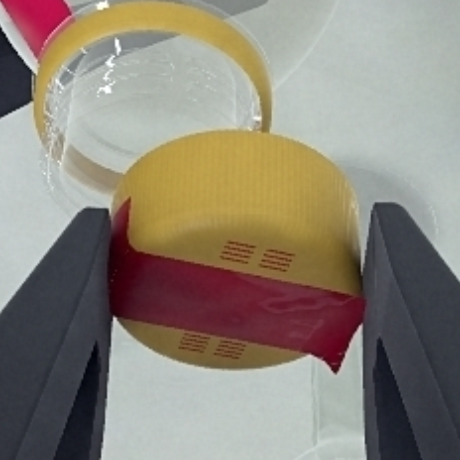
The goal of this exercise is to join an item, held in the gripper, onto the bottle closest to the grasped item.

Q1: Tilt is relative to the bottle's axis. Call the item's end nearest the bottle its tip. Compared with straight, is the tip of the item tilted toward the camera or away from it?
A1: The tip is tilted 4° toward the camera.
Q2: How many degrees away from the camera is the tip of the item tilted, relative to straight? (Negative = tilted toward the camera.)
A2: -4°
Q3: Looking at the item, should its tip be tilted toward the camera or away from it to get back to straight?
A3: away
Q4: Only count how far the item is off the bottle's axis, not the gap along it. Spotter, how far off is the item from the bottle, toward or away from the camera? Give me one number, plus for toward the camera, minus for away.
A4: -1.2 mm
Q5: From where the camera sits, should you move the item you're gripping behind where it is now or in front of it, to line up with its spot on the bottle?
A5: In front
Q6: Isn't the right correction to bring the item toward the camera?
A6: Yes
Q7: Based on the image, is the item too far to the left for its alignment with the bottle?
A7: No
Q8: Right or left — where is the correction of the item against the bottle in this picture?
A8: Left
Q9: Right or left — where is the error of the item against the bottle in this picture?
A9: Right
